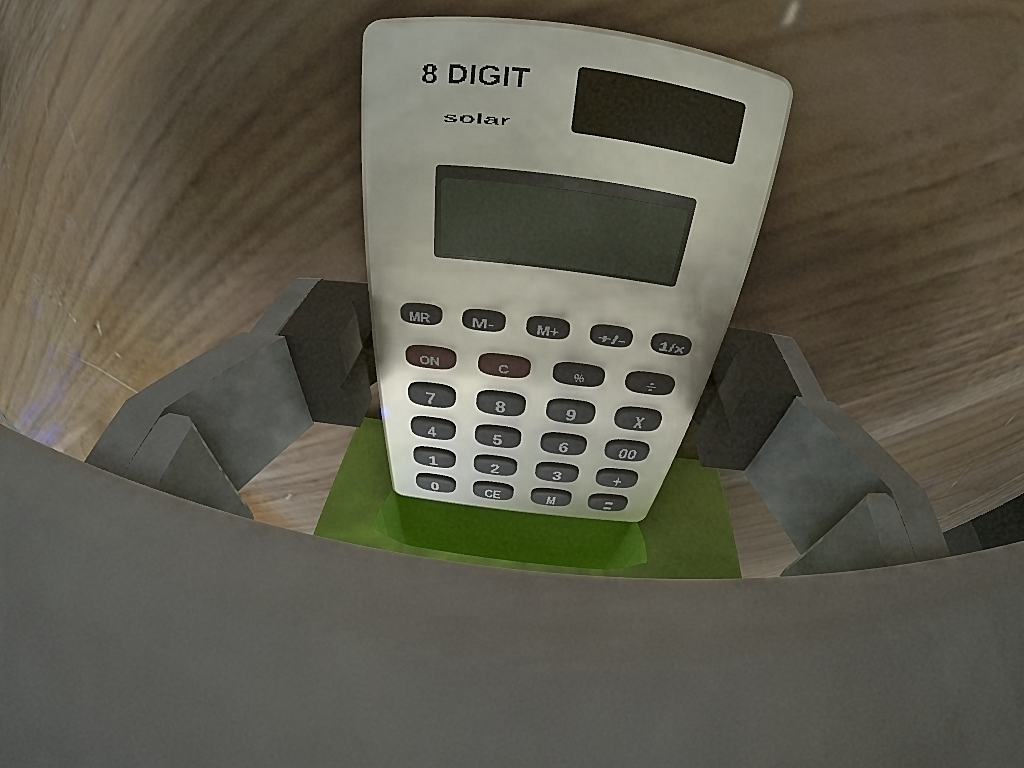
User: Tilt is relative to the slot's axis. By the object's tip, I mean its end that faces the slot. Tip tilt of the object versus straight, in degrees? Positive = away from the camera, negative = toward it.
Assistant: -5°

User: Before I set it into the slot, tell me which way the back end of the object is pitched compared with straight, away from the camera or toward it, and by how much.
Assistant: Away from the camera by 5°

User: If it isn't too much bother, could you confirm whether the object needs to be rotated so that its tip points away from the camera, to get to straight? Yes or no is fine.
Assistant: Yes

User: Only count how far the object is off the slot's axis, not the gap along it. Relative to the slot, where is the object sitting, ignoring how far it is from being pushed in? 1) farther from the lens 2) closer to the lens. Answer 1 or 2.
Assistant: 1

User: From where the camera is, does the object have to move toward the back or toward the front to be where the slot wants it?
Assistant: front

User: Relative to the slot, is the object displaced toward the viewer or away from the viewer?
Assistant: Away from the viewer
